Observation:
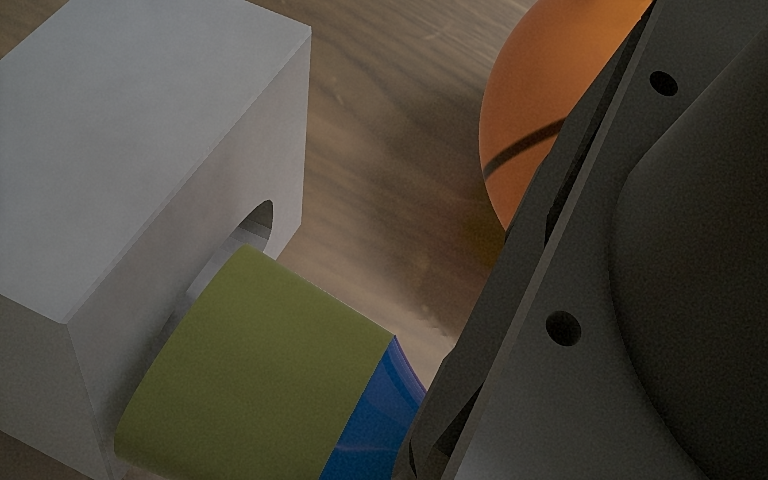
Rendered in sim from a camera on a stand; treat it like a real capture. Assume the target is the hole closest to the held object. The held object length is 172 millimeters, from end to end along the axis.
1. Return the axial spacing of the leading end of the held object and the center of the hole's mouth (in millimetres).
4.8
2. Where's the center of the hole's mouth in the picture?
(213, 293)
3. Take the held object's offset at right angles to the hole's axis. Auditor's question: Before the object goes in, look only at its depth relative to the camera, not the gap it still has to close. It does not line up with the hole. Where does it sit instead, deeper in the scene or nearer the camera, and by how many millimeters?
Nearer the camera, 14.1 mm
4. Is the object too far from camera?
No
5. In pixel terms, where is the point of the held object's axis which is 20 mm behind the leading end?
(272, 386)
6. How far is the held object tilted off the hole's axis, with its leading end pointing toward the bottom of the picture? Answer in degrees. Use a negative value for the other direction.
0
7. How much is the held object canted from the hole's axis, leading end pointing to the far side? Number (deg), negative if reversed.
-4
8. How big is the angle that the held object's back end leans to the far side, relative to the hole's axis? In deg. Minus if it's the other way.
4
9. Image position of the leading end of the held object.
(187, 345)
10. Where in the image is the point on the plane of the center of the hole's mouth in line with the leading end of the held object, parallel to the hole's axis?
(168, 335)
